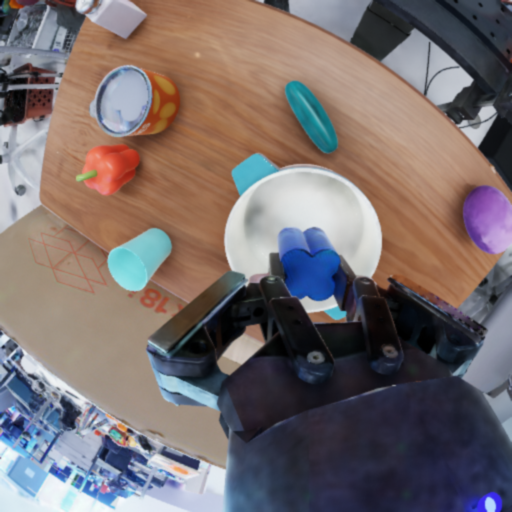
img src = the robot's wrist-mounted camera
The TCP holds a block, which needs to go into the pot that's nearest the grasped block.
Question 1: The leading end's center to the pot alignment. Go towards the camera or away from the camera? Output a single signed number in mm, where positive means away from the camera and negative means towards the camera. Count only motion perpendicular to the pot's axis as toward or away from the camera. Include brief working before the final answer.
Leading end at x=301, y=249, pot at x=303, y=249
Gap along the axis ≈ 5.9 mm
Pushed straight in, it lands at x=301, y=246
Its miss has a component of 3.1 px towards the camera
Scale that way ≈ 1.19 px/mm
Offset = 3.1 / 1.19 = 2.6 mm
Answer: 2.6
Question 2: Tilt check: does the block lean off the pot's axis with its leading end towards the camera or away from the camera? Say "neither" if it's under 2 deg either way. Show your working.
Leading end at x=301, y=249
30 mm back along its center line: x=307, y=268
If it were straight, that would be at x=300, y=269
The difference has a component of 0.6 px towards the camera
At about 1.37 px/mm, that's 0.6 / 1.37 = 0.4 mm
Its tail end leans asin(0.4 / 30) = 1° that way, so its leading end points away from the camera
Answer: neither
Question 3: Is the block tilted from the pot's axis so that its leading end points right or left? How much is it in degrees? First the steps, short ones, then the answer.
Leading end at x=301, y=249
30 mm back along its center line: x=307, y=268
If it were straight, that would be at x=300, y=269
The difference has a component of 6.8 px right
At about 1.56 px/mm, that's 6.8 / 1.56 = 4.4 mm
Its tail end leans asin(4.4 / 30) = 8° that way, so its leading end points left
Answer: 8 deg left
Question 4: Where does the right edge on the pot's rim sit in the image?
x=378, y=252
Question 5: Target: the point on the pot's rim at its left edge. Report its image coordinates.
x=227, y=247
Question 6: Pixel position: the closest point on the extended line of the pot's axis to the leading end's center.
x=303, y=253
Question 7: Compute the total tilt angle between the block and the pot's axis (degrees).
8
